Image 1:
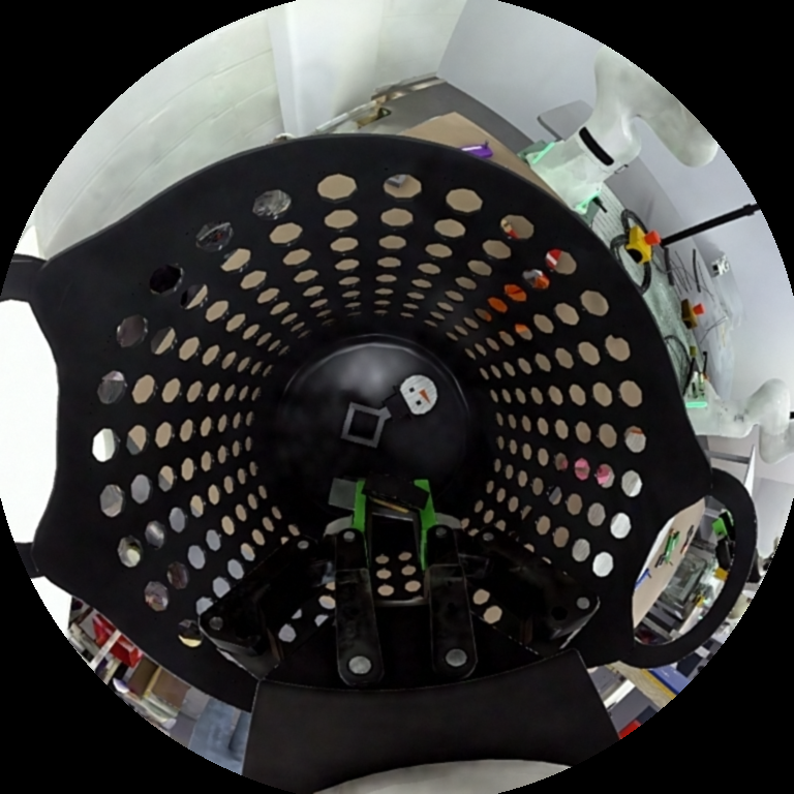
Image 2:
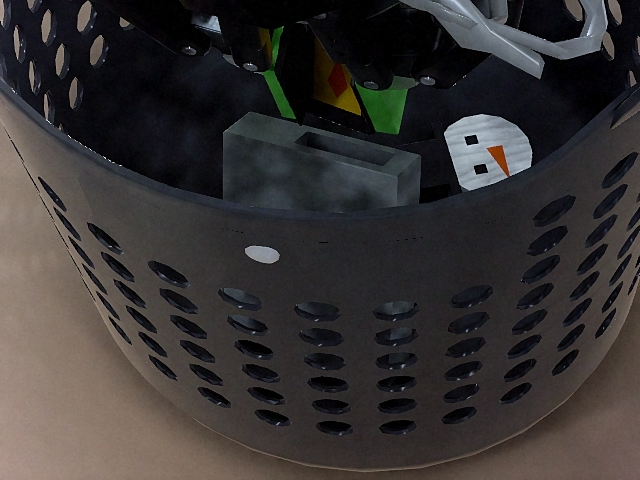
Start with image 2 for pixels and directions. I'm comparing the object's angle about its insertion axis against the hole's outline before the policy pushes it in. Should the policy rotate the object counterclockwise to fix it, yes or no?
Yes.
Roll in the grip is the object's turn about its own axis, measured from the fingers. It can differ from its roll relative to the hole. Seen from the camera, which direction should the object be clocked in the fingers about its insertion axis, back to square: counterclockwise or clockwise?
counterclockwise
